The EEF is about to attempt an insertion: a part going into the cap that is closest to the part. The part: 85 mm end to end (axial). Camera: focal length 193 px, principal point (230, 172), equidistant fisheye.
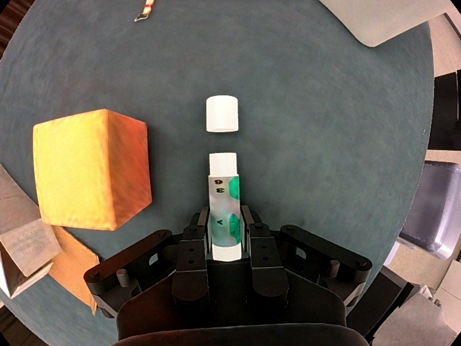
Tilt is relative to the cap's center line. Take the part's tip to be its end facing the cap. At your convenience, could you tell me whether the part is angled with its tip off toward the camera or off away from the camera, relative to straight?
Away
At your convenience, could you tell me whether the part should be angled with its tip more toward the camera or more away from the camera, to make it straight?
Toward
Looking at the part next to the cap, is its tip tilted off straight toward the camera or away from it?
Its tip is tilted off away from the camera.
